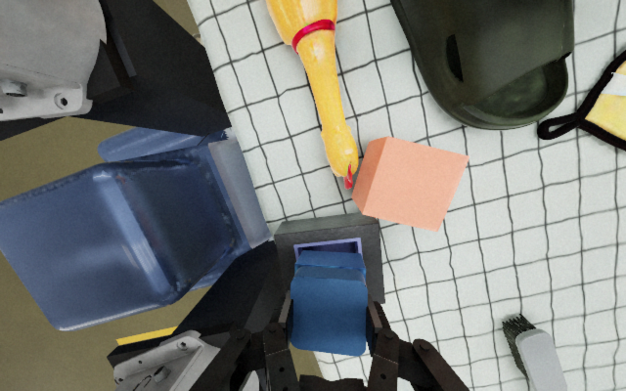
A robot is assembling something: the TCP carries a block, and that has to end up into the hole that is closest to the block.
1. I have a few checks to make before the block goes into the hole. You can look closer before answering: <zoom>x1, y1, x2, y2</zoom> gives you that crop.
<zoom>270, 230, 410, 370</zoom>
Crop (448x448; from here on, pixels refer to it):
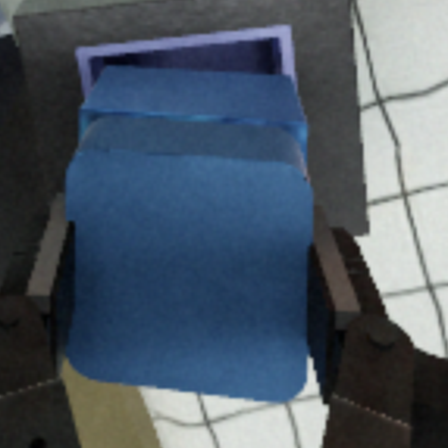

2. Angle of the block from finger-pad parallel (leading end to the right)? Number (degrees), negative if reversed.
5

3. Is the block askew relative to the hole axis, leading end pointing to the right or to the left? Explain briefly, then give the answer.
Leading end at (195, 161)
50 mm back along its center line: (186, 254)
If it were straight, that would be at (202, 285)
The difference has a component of 14.6 px to the left
At about 3.99 px/mm, that's 14.6 / 3.99 = 3.7 mm
Its back end leans asin(3.7 / 50) = 4° that way, so its leading end points to the right
=> right

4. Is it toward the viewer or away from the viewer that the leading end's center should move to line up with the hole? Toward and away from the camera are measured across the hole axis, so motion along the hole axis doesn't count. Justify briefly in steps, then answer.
Leading end at (195, 161), hole at (194, 132)
Gap along the axis ≈ 9.6 mm
Pushed straight in, it lands at (194, 143)
Its miss has a component of 10.8 px away from the viewer
Scale that way ≈ 2.59 px/mm
Offset = 10.8 / 2.59 = 4.2 mm
=> toward

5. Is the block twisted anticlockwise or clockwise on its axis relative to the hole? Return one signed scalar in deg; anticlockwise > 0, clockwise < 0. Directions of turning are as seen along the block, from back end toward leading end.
-8

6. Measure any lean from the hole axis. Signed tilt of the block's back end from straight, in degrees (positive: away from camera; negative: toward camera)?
-10°
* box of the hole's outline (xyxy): [88, 36, 297, 221]
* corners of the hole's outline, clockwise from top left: (88, 57), (279, 36), (297, 205), (116, 221)
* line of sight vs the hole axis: 33°
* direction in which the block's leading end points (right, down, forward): [0.14, -0.04, 0.99]
